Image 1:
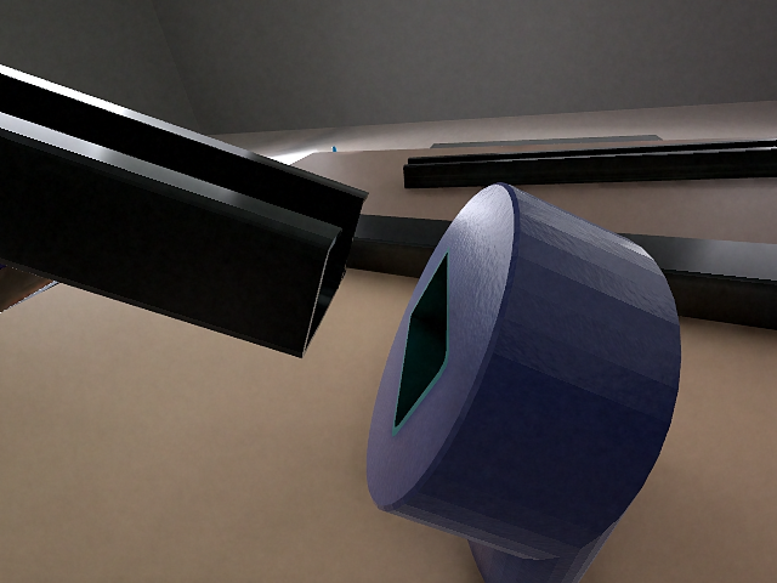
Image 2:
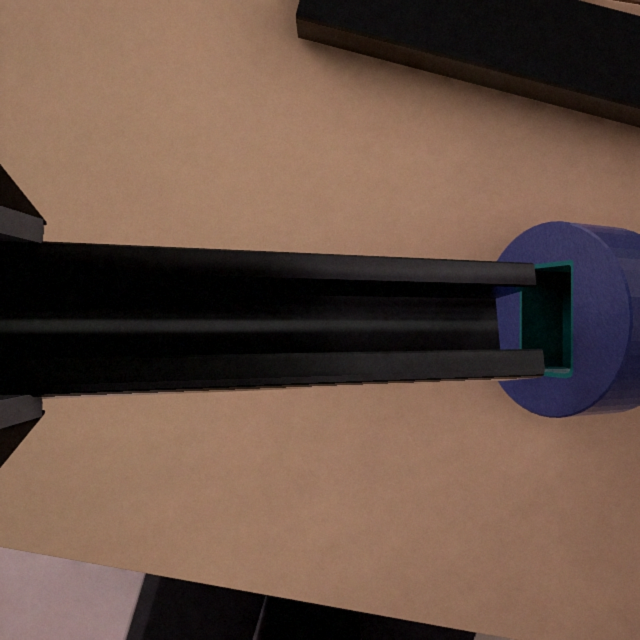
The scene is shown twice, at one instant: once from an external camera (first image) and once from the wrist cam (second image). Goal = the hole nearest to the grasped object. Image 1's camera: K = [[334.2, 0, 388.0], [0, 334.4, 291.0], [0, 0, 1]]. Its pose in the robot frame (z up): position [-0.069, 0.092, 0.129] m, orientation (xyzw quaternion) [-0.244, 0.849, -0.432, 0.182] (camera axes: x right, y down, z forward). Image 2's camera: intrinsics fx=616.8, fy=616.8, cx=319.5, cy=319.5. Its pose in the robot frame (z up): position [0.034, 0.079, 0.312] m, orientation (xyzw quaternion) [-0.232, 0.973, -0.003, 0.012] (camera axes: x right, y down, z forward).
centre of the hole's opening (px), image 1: [423, 331]
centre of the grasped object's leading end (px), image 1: [340, 264]
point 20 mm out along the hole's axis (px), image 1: [345, 300]
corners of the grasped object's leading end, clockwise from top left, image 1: [369, 192], [346, 273], [299, 364], [328, 245]
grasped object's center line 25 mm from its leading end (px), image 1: [224, 225]
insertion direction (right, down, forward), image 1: [0.92, 0.37, 0.10]
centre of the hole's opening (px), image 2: [545, 319]
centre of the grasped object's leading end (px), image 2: [516, 323]
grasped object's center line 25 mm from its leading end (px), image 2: [455, 323]
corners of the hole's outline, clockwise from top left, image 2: [521, 270], [571, 264], [570, 374], [521, 369]
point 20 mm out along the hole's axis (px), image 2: [504, 318]
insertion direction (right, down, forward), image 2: [0.90, 0.01, 0.43]
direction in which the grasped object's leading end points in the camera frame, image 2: [0.93, 0.00, 0.36]
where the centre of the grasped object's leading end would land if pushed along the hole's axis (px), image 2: [566, 324]
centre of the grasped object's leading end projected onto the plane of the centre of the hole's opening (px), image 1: [442, 306]
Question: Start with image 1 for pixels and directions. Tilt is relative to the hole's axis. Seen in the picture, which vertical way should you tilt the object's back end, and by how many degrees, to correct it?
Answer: Up, 3.8°
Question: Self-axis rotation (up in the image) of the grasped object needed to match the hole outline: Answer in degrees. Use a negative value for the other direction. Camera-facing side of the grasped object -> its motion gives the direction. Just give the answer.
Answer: -8.0
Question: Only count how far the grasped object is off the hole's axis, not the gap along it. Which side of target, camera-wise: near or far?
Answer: Near.
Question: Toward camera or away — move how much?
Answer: 8 mm away from the camera.
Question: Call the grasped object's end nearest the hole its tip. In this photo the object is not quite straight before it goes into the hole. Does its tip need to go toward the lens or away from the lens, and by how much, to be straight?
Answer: Away from the lens, 2.4°
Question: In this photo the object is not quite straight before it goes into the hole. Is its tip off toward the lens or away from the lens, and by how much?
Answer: Toward the lens, 2.4°
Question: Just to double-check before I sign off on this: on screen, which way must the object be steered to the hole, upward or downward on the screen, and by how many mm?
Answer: Downward, 7 mm
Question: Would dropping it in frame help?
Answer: Yes
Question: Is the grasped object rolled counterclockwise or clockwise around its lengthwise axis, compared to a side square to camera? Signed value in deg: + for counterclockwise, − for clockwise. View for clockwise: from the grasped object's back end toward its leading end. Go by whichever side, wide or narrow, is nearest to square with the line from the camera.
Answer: -26.3
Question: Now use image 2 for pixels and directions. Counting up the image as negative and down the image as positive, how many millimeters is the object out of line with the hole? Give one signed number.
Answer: +2 mm
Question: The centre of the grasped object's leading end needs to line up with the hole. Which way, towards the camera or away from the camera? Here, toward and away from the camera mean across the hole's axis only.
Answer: away
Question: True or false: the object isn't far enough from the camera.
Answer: True
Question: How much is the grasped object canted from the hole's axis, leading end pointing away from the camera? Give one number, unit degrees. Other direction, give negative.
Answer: -4.4
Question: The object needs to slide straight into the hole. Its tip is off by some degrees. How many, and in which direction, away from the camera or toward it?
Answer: 4.4 degrees, toward the camera.
